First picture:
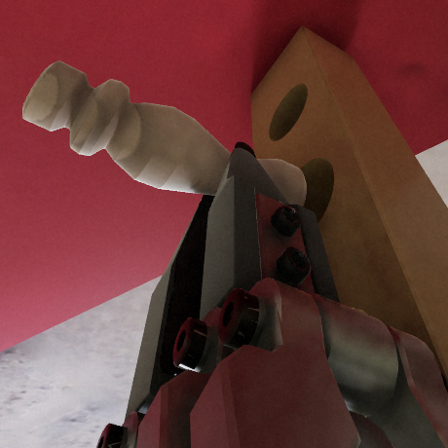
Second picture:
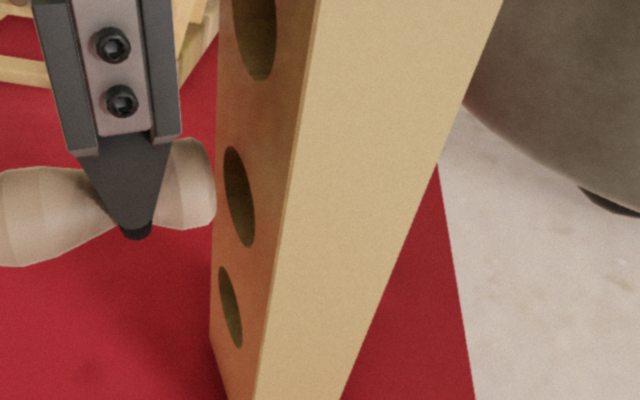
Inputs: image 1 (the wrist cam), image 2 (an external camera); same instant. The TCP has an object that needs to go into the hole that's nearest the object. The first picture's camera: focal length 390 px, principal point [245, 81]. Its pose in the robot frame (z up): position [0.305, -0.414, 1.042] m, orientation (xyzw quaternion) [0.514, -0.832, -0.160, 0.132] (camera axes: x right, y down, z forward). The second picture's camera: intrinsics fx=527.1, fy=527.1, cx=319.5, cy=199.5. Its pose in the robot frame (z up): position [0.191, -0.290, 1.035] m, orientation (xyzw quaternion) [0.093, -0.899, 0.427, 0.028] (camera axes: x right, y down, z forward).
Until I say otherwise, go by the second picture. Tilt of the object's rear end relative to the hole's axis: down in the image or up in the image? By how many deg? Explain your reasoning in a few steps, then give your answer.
Leading end at [207, 179]
30 mm back along its center line: [80, 198]
If it were straight, that would be at [79, 198]
The difference has a component of 0.1 px down in the image
At about 4.28 px/mm, that's 0.1 / 4.28 = 0.0 mm
Its rear end leans asin(0.0 / 30) = 0° that way
=> 0°
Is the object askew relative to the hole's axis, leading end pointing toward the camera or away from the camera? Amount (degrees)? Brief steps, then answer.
If it were straight, the object would be seen about 79° from end-on
It's seen about 80° from end-on
Its rear end leans 80 - 79 = 1° away from the camera, so its leading end points toward the camera
=> 1° toward
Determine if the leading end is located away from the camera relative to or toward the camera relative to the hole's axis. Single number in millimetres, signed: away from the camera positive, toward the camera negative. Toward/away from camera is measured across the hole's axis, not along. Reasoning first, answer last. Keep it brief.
The second picture: leading end at [207, 179], hole at [238, 196]
The first picture: leading end at [286, 205], hole at [304, 197]
Let g be the gap along the axis, d the offset away from the second picture's camera, and s the offset downward in the second picture
s ≈ -5.8 mm
In the second picture it looks 6.9 mm out along the axis: 0.97 g + 0.24 d = 6.9
In the first picture it looks 4.4 mm across the axis (down is positive): -0.99 d + 0.16 s = 4.4
Solving: g = 8.4 mm, d = -5.4 mm
=> -5.4
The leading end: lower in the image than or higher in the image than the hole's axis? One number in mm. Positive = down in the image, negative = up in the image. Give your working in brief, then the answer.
Leading end at [207, 179], hole at [238, 196]
Gap along the axis ≈ 8.5 mm
Pushed straight in, it lands at [239, 174]
Its miss has a component of 21.7 px up in the image
Scale that way ≈ 3.75 px/mm
Offset = 21.7 / 3.75 = 5.8 mm
=> -5.8
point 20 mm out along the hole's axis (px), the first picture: [253, 172]
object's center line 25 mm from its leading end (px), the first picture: [215, 169]
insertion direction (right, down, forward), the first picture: [0.85, 0.47, 0.26]
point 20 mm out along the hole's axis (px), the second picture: [162, 209]
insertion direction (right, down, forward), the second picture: [0.91, -0.16, 0.38]
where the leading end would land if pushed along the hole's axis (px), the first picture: [308, 216]
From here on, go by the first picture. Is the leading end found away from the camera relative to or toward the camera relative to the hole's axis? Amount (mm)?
6.5 mm toward
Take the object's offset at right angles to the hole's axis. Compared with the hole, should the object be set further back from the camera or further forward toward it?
Further back
